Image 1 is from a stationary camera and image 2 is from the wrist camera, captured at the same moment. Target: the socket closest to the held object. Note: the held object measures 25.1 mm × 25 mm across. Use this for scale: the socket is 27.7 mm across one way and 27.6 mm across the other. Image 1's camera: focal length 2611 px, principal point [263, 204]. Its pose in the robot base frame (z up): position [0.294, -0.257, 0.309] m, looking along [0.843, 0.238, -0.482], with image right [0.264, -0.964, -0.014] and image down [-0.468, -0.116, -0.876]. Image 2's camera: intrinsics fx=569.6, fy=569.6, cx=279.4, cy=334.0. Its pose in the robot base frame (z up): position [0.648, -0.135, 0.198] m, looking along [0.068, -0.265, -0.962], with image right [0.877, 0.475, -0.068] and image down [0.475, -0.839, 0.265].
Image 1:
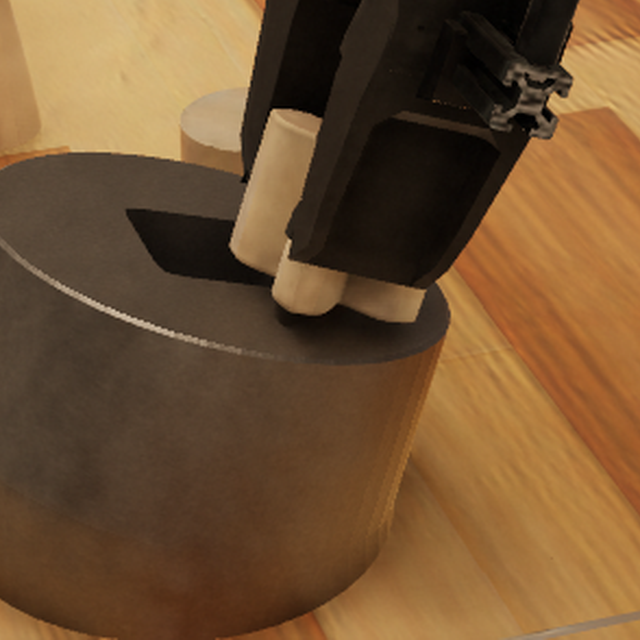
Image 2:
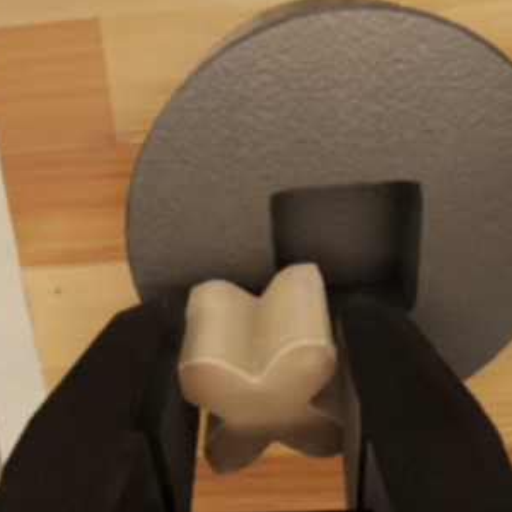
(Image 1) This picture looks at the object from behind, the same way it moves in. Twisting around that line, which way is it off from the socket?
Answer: Counterclockwise.

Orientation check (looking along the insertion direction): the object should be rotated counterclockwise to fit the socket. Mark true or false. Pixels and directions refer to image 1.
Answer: False

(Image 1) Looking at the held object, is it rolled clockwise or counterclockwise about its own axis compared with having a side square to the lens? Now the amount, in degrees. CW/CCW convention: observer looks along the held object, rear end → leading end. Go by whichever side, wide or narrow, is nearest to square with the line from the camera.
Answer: counterclockwise, 33.0 degrees

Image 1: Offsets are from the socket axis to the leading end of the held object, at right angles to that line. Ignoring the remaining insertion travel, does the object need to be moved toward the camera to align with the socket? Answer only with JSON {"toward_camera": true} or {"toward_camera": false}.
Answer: {"toward_camera": false}
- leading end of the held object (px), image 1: [318, 286]
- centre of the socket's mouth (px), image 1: [217, 248]
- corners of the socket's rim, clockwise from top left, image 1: [119, 205], [268, 225], [317, 293], [161, 273]
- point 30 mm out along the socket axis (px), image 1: [263, 84]
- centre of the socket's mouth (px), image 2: [346, 256]
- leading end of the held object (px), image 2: [266, 325]
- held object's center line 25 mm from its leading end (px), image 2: [265, 410]
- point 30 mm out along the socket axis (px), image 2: [370, 345]
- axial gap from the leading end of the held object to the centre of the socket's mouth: 2.1 mm
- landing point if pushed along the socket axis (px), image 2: [266, 319]
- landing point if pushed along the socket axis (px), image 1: [315, 298]
